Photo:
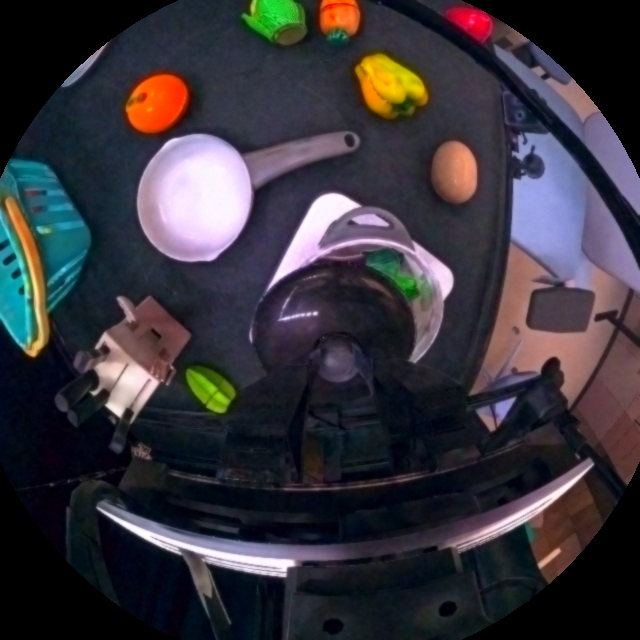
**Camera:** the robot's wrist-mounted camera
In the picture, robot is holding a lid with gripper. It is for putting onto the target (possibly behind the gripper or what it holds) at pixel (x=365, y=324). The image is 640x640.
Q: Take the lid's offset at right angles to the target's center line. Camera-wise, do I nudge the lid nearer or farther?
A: nearer
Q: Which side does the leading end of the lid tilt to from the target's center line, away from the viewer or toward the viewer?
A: Away
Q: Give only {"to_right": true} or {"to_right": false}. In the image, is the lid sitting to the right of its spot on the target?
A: {"to_right": false}
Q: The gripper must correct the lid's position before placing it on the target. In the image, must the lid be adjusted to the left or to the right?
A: To the right
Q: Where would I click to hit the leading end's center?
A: [335, 342]
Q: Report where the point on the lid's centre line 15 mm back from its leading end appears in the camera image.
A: [336, 355]
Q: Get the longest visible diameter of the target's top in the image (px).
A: 166
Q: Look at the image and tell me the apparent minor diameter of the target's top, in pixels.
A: 143
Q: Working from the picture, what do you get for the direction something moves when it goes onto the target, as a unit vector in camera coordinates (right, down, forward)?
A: [-0.01, -0.51, 0.86]
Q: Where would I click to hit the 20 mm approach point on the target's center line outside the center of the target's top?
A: [371, 341]
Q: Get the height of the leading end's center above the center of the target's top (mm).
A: 2.7
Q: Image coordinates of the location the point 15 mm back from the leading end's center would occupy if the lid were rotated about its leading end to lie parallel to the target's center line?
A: [336, 356]
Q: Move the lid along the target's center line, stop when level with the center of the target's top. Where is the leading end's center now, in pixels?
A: [334, 340]
